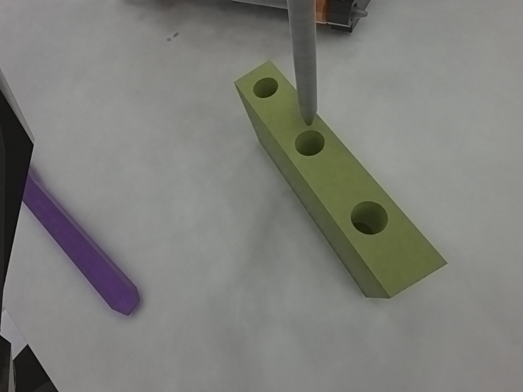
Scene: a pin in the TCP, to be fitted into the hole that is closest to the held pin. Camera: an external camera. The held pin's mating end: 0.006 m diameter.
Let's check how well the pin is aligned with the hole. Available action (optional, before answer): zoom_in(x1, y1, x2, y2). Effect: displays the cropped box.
zoom_in(250, 50, 380, 180)
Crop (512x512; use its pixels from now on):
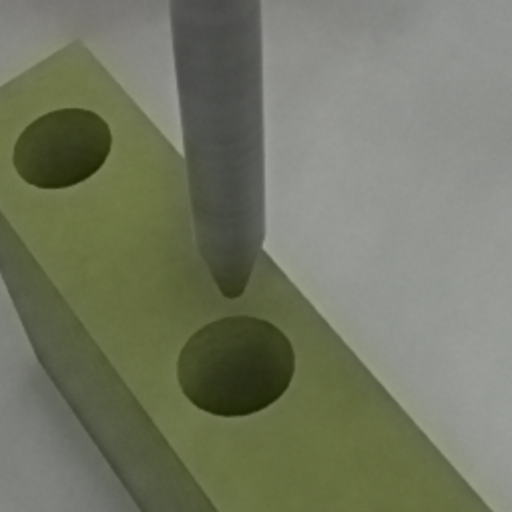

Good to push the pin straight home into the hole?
No. Tilt the pin's top 5° closer to the camera, pivoting on its lower end. Shift the pin 6.7 mm closer to the camera. Then push it straight in.
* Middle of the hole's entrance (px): (235, 365)
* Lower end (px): (233, 291)
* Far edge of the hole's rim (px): (230, 316)
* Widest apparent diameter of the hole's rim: 119 px
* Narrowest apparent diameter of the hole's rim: 99 px
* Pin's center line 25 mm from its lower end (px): (217, 40)
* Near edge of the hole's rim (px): (240, 416)
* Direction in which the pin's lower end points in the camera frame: [0.20, 0.43, 0.88]
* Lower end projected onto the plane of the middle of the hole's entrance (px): (234, 301)
